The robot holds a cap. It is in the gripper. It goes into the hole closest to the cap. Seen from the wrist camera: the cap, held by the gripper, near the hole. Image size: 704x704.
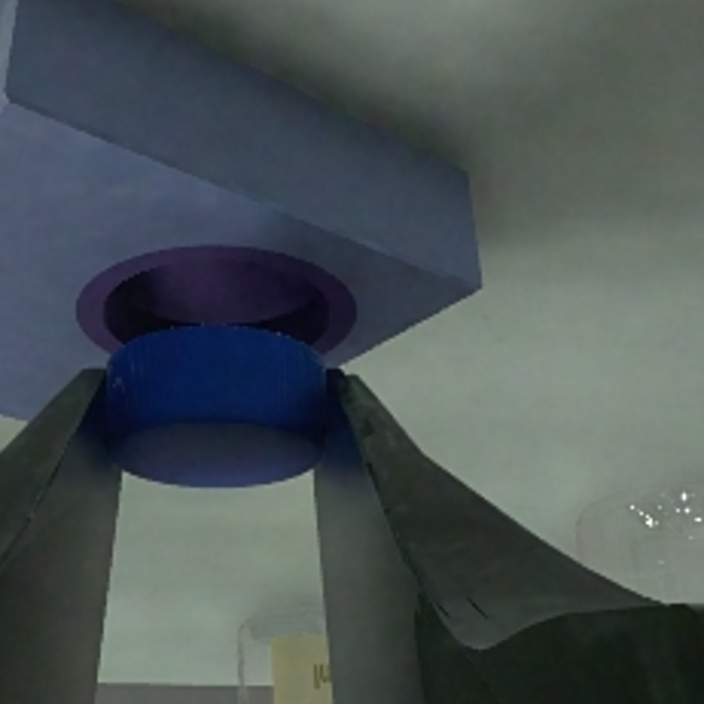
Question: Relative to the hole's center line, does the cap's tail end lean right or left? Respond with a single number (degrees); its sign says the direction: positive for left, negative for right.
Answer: 1
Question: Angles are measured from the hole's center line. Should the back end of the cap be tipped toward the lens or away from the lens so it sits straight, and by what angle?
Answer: Toward the lens, 2°
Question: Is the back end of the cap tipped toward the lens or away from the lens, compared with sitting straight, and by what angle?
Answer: Away from the lens, 2°
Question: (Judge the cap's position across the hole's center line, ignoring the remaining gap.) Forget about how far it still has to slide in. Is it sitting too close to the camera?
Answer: Yes
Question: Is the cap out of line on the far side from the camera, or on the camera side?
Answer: On the camera side, 2.4 mm.
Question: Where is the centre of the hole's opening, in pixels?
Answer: (217, 318)
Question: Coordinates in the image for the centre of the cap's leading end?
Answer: (217, 372)
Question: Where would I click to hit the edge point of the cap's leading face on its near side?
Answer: (218, 324)
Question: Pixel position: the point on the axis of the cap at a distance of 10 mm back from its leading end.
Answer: (216, 441)
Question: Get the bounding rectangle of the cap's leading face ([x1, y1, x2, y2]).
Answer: [106, 324, 327, 411]
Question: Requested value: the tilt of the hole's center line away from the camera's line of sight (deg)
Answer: 62°
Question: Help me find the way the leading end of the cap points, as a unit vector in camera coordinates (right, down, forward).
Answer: [-0.01, -0.87, 0.49]
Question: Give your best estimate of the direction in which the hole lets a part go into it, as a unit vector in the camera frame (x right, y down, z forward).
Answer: [-0.02, -0.85, 0.52]
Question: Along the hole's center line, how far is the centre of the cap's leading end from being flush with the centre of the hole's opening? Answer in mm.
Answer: 9.6 mm
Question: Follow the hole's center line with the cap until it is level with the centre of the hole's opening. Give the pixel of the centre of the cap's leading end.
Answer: (218, 310)
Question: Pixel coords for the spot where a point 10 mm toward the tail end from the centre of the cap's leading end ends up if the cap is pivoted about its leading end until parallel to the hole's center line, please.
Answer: (216, 440)
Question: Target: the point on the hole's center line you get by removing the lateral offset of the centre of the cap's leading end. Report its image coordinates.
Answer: (216, 379)
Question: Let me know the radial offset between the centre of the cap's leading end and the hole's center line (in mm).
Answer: 2.4 mm
